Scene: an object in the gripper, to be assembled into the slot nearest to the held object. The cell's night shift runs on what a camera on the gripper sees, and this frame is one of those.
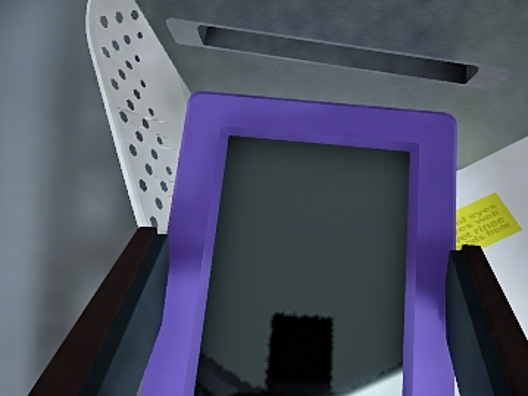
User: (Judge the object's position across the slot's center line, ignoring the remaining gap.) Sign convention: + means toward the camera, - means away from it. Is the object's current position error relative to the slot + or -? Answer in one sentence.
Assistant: The error is -.

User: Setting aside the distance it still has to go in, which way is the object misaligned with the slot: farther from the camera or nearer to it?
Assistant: Farther

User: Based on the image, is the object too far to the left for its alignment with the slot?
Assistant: Yes

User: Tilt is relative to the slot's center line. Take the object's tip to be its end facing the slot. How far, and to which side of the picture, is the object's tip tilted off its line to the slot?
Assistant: 3° to the left

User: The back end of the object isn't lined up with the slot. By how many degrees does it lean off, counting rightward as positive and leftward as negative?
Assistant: +3°

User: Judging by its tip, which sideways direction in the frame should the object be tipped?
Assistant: Right
